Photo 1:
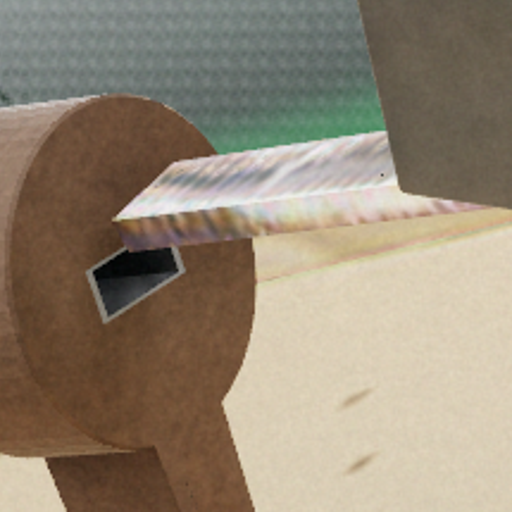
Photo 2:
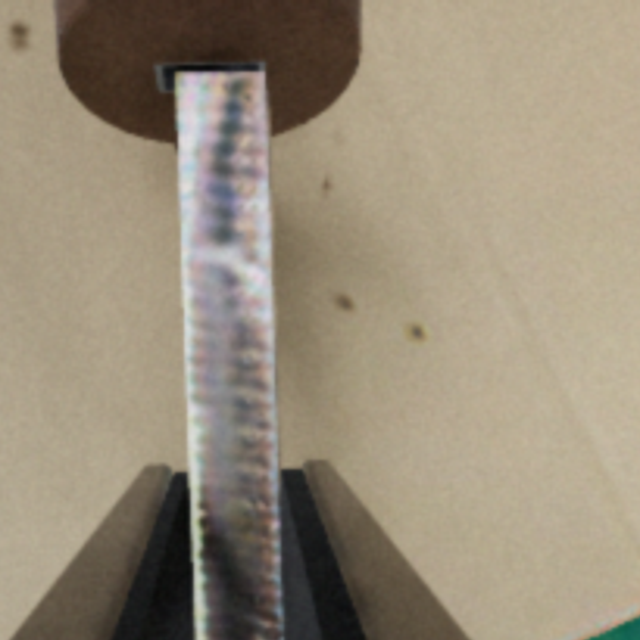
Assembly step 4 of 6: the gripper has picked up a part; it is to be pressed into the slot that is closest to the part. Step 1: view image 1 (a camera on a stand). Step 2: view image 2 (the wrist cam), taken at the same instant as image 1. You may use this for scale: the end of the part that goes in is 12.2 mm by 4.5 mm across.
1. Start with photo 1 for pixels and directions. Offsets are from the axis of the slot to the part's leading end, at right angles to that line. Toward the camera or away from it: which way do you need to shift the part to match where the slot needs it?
Away

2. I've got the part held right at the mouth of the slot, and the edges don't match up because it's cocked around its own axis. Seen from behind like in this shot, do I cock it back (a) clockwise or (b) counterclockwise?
a

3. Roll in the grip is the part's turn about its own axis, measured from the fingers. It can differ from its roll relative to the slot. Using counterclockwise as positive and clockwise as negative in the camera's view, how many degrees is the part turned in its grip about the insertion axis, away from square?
+9.9°

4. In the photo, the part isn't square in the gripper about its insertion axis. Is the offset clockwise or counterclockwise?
Counterclockwise

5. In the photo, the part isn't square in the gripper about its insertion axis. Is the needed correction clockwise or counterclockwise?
Clockwise

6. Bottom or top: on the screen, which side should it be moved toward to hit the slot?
bottom

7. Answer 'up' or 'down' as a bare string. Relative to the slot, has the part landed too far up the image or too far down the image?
up

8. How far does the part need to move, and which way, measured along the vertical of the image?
7.4 mm toward the bottom
